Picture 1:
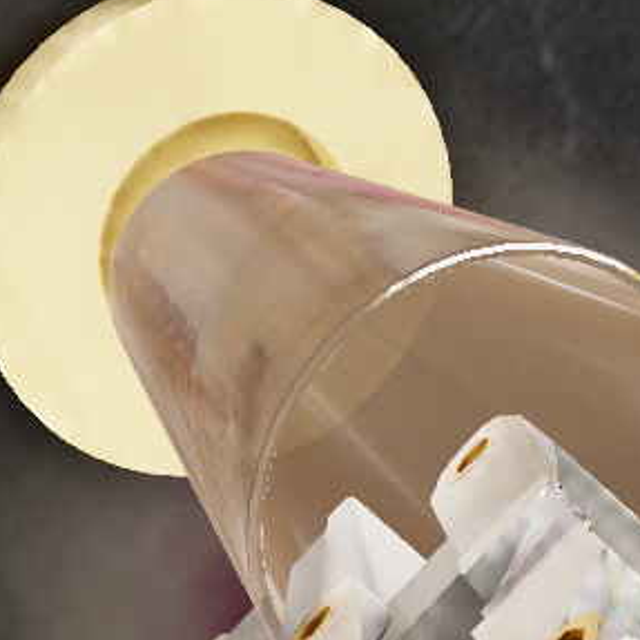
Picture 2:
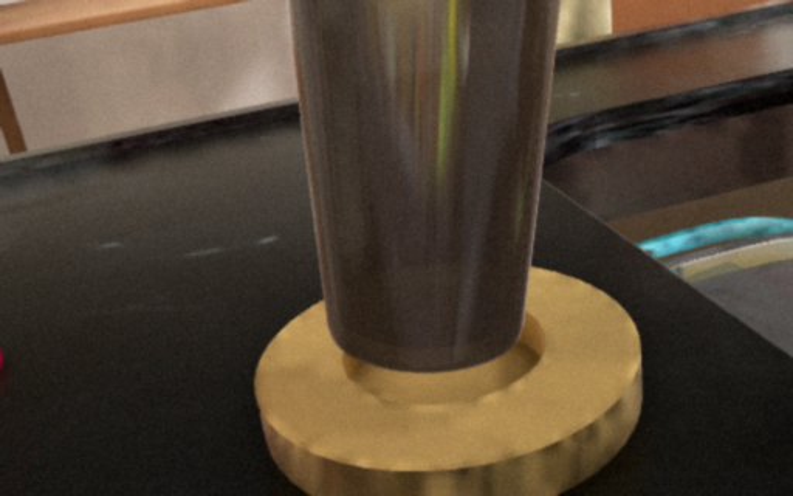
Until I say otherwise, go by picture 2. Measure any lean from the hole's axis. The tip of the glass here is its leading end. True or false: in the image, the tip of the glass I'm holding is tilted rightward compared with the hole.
False
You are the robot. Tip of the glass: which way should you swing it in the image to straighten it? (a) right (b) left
a
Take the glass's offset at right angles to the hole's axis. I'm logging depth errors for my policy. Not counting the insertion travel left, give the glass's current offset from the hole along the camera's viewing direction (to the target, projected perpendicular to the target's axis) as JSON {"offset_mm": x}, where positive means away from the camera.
{"offset_mm": 4}
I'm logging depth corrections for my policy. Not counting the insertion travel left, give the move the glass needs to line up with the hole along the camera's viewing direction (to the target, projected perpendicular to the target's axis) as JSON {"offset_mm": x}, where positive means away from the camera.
{"offset_mm": -4}
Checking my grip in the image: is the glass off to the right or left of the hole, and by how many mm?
Left, 4 mm
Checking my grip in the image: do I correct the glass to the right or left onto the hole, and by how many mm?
Right, 4 mm
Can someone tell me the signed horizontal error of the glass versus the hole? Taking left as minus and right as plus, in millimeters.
-4 mm
